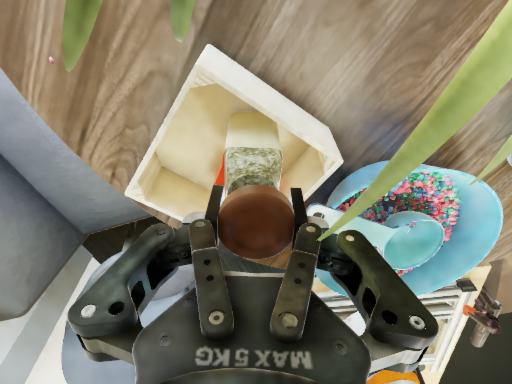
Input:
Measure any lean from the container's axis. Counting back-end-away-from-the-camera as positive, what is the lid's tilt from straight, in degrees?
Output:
-8 degrees
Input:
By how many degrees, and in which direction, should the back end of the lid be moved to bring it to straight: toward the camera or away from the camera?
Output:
8°, away from the camera
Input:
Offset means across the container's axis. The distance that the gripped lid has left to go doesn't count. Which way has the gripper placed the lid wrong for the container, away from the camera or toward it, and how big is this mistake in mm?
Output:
Toward the camera, 5.7 mm.
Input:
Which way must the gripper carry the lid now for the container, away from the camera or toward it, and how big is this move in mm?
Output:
Away from the camera, 5.7 mm.
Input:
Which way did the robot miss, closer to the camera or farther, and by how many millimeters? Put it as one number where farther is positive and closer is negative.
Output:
-5.7 mm
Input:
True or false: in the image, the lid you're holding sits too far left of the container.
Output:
False
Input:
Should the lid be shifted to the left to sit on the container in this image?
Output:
Yes
